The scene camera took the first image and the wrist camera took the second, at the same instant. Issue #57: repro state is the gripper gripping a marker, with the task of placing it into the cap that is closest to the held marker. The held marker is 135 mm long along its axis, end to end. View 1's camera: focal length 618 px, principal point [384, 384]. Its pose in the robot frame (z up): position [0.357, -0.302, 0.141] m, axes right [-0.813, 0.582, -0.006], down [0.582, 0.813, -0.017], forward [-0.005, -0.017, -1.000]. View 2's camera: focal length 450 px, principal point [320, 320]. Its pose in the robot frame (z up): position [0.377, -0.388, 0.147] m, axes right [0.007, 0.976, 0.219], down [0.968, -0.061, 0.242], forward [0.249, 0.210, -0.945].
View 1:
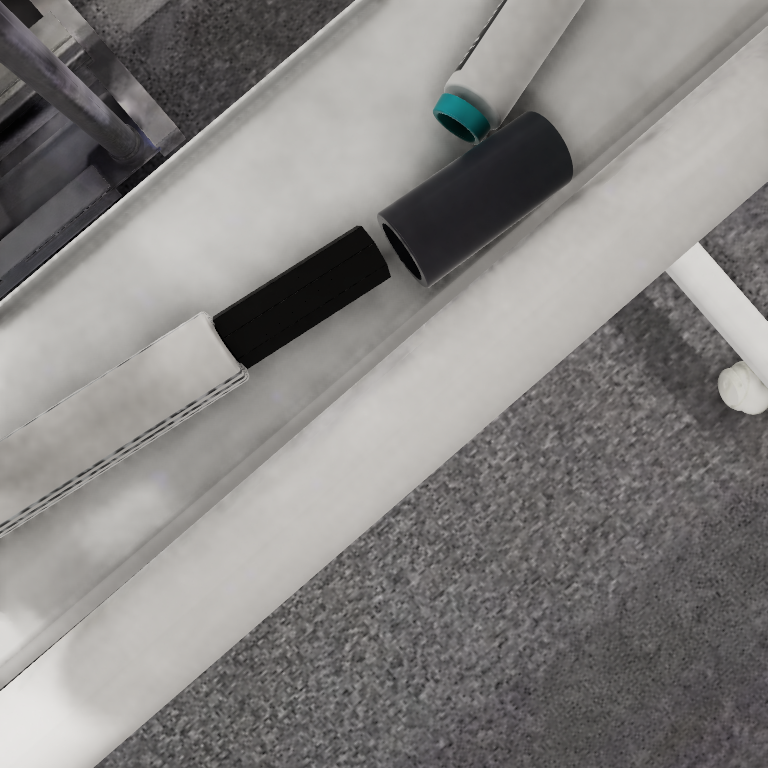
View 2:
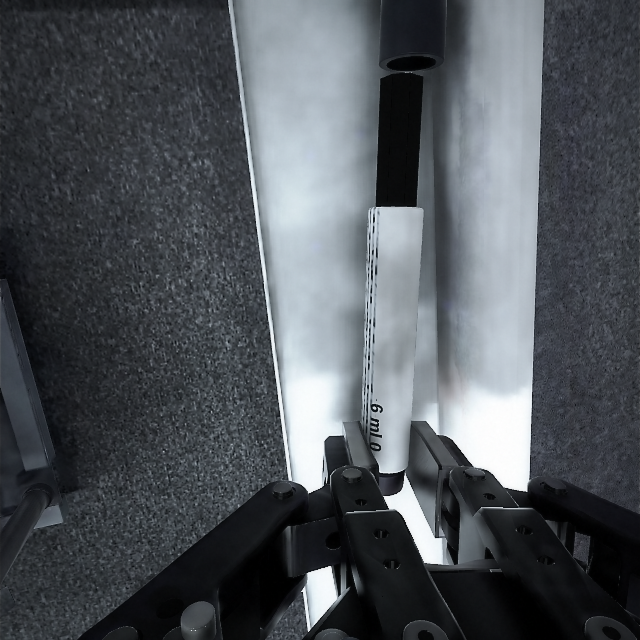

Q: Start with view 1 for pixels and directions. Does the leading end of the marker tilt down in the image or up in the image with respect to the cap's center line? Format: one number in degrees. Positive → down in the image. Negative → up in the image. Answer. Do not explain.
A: 3
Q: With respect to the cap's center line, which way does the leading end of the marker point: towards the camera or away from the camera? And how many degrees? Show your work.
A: If it were straight, the marker would be seen about 83° from end-on
It's seen about 80° from end-on
Its back end leans 83 - 80 = 3° towards the camera, so its leading end points away from the camera
Final answer: away, 3°
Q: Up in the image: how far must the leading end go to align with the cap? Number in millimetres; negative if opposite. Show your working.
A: Leading end at [373, 251], cap at [403, 250]
Gap along the axis ≈ 5.6 mm
Pushed straight in, it lands at [394, 236]
Its miss has a component of 16.8 px up in the image
Scale that way ≈ 4.53 px/mm
Offset = 16.8 / 4.53 = 3.7 mm
Final answer: -3.7
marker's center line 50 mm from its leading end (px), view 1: [182, 373]
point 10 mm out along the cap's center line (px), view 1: [367, 276]
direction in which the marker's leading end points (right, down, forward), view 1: [0.83, -0.55, 0.07]
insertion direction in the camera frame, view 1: [0.81, -0.58, 0.00]
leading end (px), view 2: [401, 80]
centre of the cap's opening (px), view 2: [411, 62]
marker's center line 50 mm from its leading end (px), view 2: [394, 244]
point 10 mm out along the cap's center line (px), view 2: [409, 97]
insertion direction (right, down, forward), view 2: [-0.01, -0.97, -0.25]
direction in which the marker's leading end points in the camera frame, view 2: [0.02, -0.98, -0.18]
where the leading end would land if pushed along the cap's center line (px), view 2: [402, 60]
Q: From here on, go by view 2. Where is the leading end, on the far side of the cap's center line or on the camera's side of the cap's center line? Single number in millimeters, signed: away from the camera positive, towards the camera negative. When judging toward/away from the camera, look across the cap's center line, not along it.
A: -2.7
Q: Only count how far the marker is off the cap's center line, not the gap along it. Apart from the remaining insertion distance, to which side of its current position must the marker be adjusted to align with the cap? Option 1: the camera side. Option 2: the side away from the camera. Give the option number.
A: 2
